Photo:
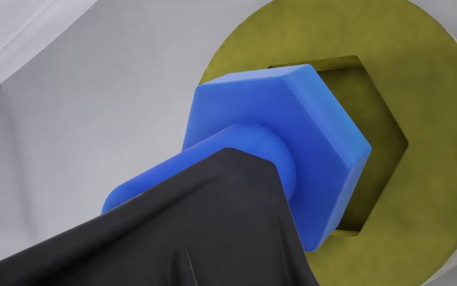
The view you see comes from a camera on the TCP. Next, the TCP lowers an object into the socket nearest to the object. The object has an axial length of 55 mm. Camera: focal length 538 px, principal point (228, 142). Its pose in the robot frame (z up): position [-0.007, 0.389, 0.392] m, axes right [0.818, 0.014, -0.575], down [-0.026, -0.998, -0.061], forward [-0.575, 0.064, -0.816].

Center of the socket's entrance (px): (309, 146)
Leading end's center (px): (282, 148)
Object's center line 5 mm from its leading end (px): (272, 155)
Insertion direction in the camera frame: [0.58, 0.06, 0.82]
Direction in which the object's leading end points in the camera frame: [0.55, -0.31, 0.77]
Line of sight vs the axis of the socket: 26.8 degrees
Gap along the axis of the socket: 12.0 mm
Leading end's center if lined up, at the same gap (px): (289, 143)
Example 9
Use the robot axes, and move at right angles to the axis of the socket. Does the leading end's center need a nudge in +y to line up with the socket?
Yes
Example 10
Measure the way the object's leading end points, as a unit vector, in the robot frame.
[0.02, 0.37, -0.93]
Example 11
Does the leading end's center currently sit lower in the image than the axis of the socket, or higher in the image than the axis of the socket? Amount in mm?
Lower, 1.6 mm
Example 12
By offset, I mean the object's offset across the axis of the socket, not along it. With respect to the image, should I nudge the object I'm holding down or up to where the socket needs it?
up
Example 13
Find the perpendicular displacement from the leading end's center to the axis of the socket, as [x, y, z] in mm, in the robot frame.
[2.0, 1.4, 0.0]
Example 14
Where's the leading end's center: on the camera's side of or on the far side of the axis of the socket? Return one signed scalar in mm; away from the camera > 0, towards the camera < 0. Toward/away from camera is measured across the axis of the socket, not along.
1.8
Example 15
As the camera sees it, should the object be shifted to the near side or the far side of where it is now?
the near side
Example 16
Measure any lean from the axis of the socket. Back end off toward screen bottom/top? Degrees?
Toward screen bottom, 21.7°
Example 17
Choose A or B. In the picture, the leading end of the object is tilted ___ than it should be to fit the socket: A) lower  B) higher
B
